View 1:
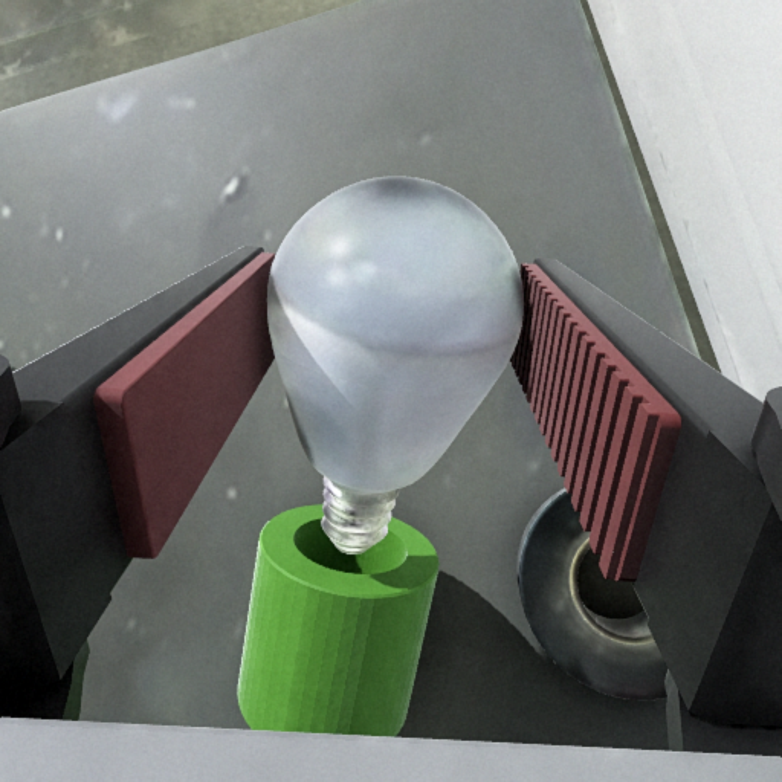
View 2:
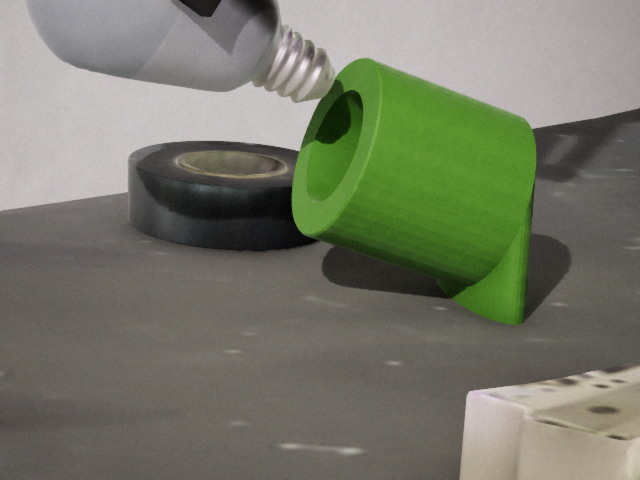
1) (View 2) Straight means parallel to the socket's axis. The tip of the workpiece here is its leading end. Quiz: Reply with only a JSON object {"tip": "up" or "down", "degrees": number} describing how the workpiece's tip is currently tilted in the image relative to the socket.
{"tip": "down", "degrees": 8}
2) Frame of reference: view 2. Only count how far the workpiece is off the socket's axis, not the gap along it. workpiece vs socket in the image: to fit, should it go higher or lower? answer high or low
low
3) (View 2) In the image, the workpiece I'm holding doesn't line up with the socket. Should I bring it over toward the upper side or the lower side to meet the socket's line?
lower
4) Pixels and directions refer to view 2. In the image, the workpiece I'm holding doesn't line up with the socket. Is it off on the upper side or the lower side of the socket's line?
upper
